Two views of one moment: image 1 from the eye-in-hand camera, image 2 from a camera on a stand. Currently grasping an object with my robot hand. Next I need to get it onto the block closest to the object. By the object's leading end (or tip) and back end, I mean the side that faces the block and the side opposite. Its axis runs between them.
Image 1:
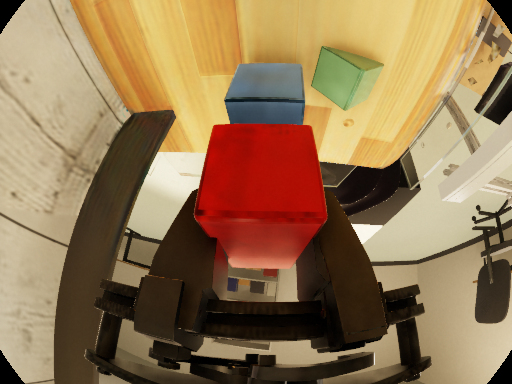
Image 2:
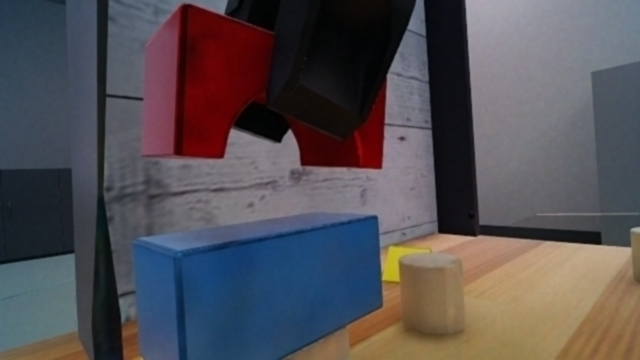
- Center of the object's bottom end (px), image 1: (262, 181)
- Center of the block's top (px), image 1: (267, 152)
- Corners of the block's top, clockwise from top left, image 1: (221, 99), (306, 100), (295, 186), (245, 183)
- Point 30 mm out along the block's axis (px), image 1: (260, 215)
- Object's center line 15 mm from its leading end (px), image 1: (262, 216)
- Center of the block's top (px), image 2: (269, 224)
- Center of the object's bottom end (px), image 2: (273, 163)
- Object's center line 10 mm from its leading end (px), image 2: (274, 127)
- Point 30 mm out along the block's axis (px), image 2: (262, 115)
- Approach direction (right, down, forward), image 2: [0.06, 1.00, 0.00]
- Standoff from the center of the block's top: 16.7 mm
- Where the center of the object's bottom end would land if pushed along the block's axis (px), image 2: (276, 223)
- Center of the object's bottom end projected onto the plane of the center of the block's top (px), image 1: (266, 148)
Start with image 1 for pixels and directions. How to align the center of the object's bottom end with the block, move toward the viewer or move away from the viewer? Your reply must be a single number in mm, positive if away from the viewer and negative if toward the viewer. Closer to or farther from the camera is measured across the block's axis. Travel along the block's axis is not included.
+2.5
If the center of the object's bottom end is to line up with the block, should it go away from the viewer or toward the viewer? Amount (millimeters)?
2.5 mm away
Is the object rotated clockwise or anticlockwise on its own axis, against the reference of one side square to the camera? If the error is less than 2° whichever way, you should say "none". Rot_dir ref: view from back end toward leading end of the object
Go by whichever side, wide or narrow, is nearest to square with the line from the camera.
none
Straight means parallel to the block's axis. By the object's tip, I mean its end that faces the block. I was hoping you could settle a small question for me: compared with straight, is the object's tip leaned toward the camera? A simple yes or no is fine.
No
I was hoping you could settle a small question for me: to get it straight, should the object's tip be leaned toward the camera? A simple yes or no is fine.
Yes
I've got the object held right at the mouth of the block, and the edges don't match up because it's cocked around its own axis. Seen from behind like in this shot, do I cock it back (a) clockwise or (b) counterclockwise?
b
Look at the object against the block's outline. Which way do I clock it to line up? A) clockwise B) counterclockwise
B
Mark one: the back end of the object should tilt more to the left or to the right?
left
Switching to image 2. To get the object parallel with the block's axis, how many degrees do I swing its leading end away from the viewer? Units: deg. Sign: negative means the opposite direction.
-2
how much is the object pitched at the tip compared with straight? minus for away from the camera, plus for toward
-2°
